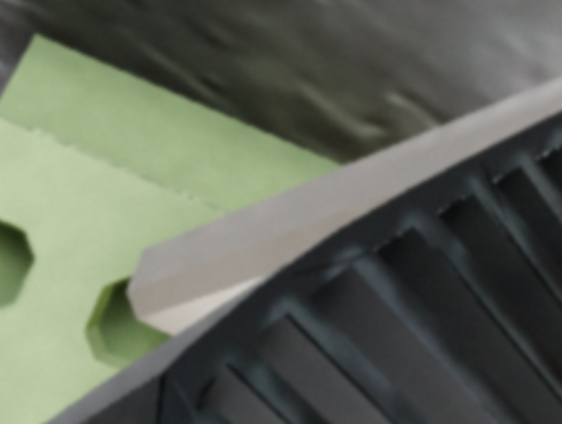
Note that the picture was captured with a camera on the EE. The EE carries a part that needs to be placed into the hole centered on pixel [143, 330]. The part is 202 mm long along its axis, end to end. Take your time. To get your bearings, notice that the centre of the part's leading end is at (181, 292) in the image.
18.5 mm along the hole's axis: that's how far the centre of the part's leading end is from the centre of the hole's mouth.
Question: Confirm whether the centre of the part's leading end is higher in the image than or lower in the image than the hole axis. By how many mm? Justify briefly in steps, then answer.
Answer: Leading end at (181, 292), hole at (143, 330)
Gap along the axis ≈ 18.5 mm
Pushed straight in, it lands at (192, 287)
Its miss has a component of 42.7 px up in the image
Scale that way ≈ 9.52 px/mm
Offset = 42.7 / 9.52 = 4.5 mm
Final answer: Higher, 4.5 mm
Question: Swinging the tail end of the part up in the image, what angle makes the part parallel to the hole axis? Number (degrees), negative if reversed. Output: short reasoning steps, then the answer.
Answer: Leading end at (181, 292)
20 mm back along its center line: (262, 264)
If it were straight, that would be at (167, 298)
The difference has a component of 33.9 px up in the image
At about 11.33 px/mm, that's 33.9 / 11.33 = 3.0 mm
Its tail end leans asin(3.0 / 20) = 9° that way, so its leading end points down in the image
Final answer: -9
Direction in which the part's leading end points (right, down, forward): [-0.50, 0.20, 0.85]
